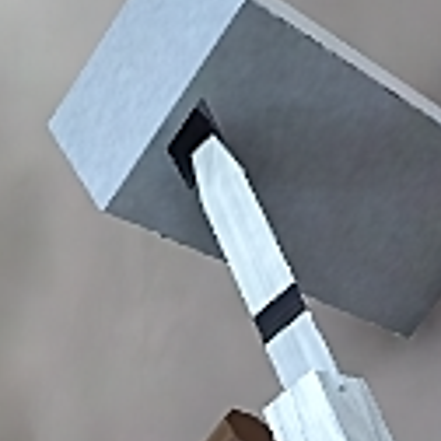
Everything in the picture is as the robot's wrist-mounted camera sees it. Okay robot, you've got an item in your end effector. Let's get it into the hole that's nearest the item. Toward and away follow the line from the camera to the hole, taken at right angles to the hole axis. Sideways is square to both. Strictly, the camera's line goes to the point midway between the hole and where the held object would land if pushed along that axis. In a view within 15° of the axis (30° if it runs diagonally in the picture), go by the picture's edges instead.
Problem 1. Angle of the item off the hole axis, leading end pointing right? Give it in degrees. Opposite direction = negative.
11
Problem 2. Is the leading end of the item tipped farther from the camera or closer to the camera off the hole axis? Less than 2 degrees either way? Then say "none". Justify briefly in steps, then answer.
Leading end at (205, 151)
50 mm back along its center line: (304, 368)
If it were straight, that would be at (326, 301)
The difference has a component of 48.9 px farther from the camera
At about 4.09 px/mm, that's 48.9 / 4.09 = 12.0 mm
Its rear end leans asin(12.0 / 50) = 14° that way, so its leading end points closer to the camera
Answer: closer
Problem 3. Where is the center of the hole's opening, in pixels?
(196, 145)
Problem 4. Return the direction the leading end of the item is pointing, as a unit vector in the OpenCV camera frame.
[-0.39, -0.79, 0.47]
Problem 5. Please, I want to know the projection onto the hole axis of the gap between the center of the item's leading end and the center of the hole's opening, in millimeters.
3.4
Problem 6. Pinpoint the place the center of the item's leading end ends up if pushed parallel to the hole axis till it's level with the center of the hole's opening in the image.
(198, 143)
